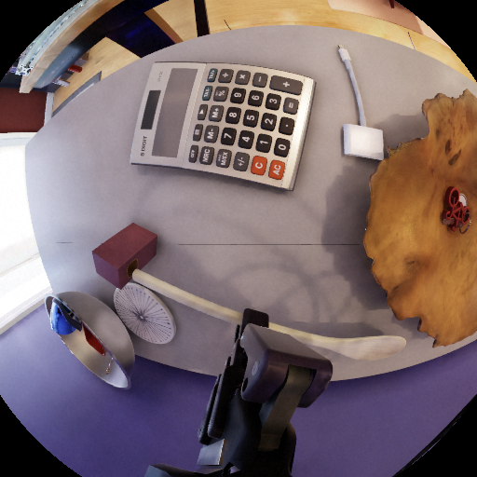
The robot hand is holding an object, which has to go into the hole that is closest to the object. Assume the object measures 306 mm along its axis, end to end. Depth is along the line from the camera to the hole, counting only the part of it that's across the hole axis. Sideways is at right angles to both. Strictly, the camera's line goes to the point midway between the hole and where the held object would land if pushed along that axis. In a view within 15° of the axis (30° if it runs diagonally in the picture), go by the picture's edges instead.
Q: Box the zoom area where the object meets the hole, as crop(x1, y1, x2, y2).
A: crop(80, 220, 180, 320)
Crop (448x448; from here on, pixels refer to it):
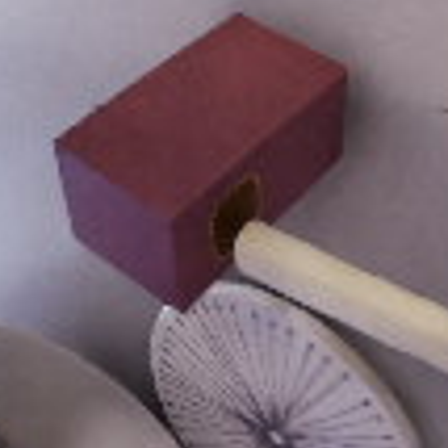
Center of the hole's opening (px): [236, 218]
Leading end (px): [244, 244]
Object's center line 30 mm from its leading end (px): [373, 302]
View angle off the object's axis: 65°
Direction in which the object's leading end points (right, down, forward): [-0.94, -0.33, 0.01]
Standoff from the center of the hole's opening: 6.6 mm
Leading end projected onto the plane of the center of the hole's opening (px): [219, 228]
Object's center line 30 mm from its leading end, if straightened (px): [367, 314]
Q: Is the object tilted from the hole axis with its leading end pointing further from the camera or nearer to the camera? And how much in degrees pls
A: Nearer, 1°
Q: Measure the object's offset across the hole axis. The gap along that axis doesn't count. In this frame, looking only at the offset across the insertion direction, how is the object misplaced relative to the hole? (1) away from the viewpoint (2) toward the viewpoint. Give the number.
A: 2
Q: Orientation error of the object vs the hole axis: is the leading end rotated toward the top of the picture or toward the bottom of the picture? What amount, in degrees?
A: Down, 5°
